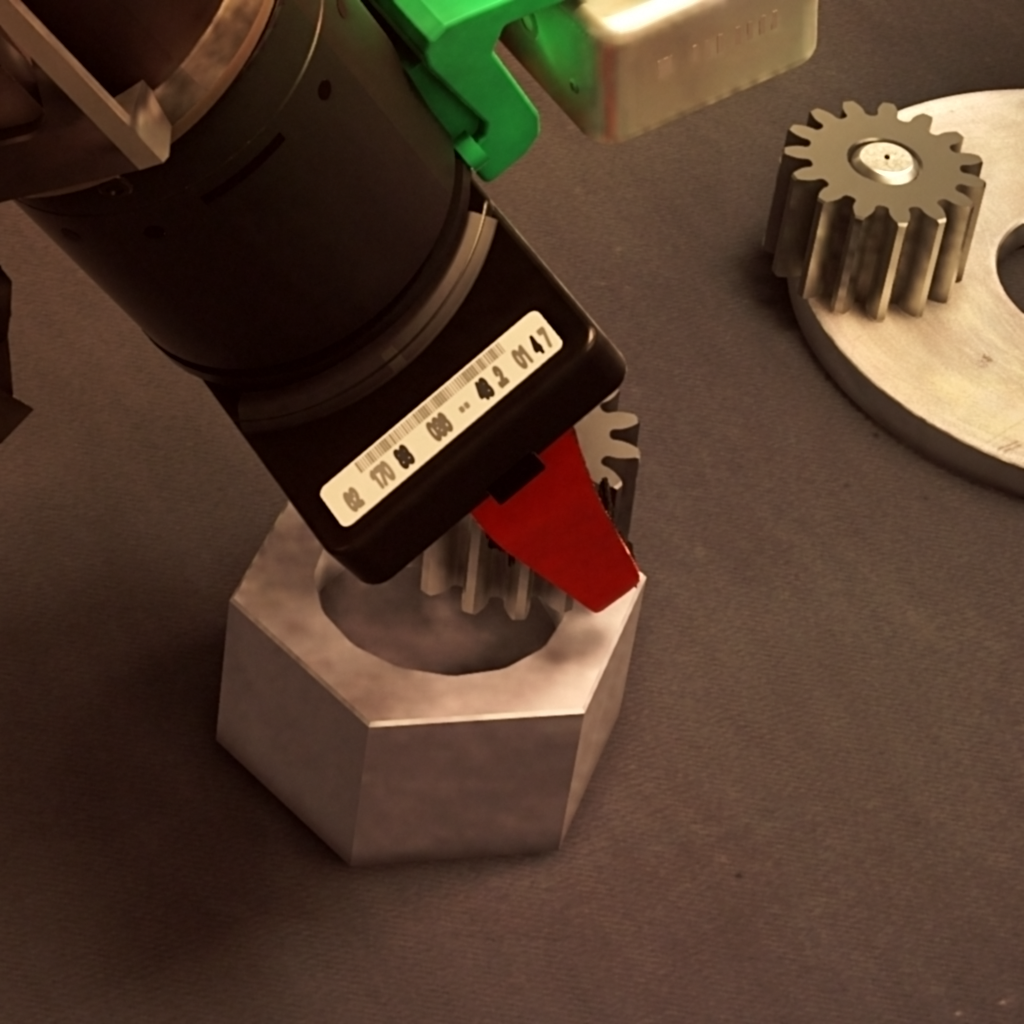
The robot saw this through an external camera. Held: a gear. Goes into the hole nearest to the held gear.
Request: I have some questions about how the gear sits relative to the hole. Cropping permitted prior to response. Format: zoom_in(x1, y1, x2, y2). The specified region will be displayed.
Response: zoom_in(90, 230, 690, 830)
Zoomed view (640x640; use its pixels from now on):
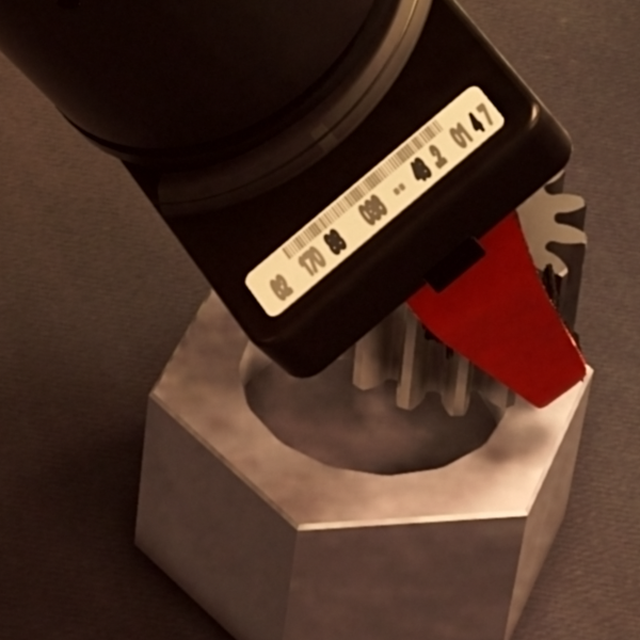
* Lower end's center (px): [444, 325]
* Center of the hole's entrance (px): [374, 379]
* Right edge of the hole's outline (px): [508, 400]
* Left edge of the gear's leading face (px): [316, 308]
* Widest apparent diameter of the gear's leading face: 257 px
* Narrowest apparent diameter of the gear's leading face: 178 px
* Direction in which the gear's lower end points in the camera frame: [-0.08, 0.72, 0.69]
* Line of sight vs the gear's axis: 46.0°
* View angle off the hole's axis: 47.3°
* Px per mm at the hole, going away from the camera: 4.2
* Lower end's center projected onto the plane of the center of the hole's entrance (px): [441, 346]
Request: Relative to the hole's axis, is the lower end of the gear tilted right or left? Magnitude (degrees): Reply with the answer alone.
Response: Right, 2.1°
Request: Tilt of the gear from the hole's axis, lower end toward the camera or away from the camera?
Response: Away
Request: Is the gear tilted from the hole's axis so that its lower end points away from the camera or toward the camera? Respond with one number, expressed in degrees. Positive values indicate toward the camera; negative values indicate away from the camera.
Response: -2.3
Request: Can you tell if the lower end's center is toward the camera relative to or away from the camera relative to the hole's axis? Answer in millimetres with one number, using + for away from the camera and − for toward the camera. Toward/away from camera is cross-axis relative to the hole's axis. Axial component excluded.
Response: 10
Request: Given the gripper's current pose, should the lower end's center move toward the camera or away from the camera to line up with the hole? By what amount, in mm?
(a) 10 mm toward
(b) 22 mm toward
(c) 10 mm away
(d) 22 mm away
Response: a
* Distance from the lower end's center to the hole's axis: 14 mm
